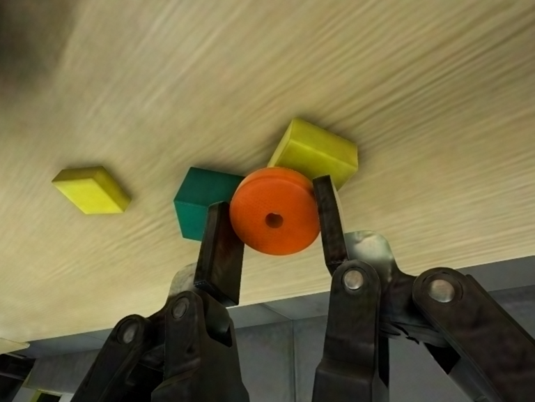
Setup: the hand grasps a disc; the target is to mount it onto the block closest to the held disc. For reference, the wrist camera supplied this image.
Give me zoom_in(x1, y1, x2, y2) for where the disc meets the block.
zoom_in(220, 30, 460, 270)
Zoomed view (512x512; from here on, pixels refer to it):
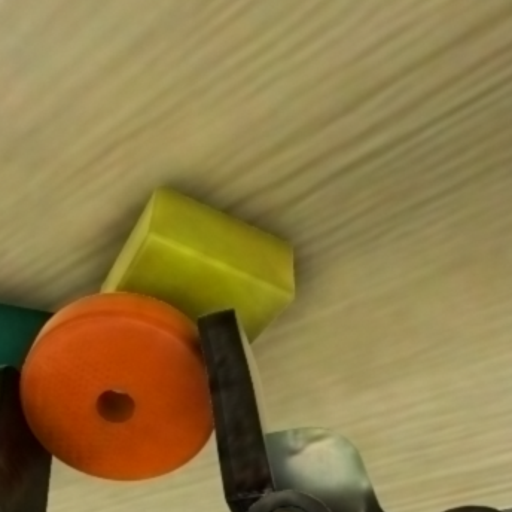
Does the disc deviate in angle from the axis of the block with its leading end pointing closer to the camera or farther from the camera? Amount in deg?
19° farther
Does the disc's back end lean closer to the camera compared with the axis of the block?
Yes
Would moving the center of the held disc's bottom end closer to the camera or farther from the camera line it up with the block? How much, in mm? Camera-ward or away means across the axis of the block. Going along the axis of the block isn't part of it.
5.7 mm closer
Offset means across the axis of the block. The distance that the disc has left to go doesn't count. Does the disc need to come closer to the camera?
Yes.
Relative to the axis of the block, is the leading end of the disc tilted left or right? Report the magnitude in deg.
0°
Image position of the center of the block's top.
(185, 319)
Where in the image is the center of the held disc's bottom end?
(122, 376)
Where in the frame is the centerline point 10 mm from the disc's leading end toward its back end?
(116, 404)
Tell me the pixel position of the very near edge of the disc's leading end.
(133, 290)
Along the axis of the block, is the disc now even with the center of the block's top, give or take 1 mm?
No
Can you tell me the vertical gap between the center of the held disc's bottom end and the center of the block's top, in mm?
12.4
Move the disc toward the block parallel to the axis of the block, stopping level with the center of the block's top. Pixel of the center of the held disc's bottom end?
(131, 331)
